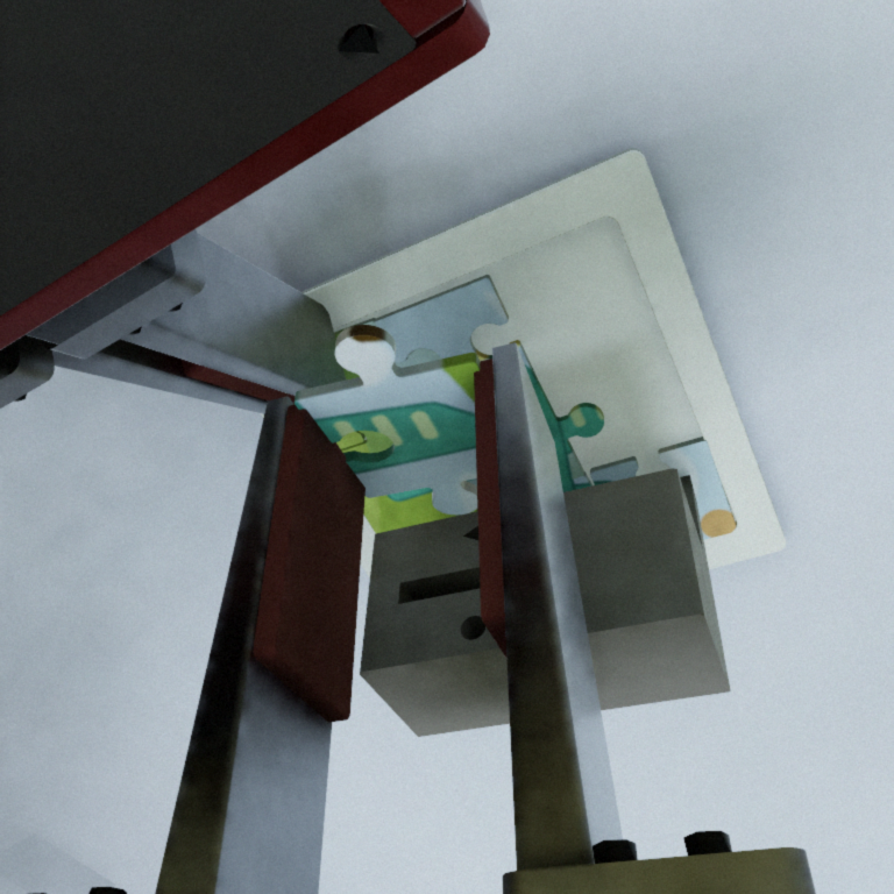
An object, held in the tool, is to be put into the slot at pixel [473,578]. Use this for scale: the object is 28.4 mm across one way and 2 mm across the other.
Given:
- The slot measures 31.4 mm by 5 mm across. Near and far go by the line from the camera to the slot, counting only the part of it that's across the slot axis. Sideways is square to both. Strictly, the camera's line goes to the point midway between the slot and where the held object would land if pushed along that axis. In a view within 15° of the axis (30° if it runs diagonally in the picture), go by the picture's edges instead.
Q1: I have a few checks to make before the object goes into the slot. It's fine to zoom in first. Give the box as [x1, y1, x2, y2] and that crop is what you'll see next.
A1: [210, 240, 650, 680]
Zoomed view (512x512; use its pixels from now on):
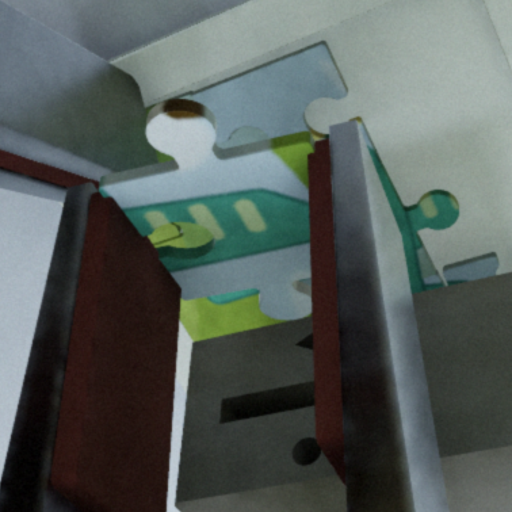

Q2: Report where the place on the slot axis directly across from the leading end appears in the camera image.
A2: [265, 330]

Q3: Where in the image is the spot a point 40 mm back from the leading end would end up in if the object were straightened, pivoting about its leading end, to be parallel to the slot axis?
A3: [183, 128]

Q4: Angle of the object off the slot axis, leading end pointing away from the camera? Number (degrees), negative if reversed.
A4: 8

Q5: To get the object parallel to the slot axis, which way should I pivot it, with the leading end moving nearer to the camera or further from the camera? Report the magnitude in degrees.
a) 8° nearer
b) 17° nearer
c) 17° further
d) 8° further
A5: a

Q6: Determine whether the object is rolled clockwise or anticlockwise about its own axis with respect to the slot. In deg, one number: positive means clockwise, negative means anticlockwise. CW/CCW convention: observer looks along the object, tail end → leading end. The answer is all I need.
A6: 1

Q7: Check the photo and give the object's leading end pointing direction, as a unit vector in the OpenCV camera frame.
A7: [0.32, 0.55, 0.77]

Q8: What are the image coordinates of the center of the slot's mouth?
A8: [307, 394]

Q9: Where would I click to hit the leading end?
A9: [295, 314]

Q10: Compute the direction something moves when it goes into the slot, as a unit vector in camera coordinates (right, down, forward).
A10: [0.37, 0.64, 0.68]

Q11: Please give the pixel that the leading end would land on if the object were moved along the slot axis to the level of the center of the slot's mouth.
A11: [335, 379]

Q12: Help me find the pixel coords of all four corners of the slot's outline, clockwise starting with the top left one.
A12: [221, 399], [398, 363], [400, 389], [219, 424]

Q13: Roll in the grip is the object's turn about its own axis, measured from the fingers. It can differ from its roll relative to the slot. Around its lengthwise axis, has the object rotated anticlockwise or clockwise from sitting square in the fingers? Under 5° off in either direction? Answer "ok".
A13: ok
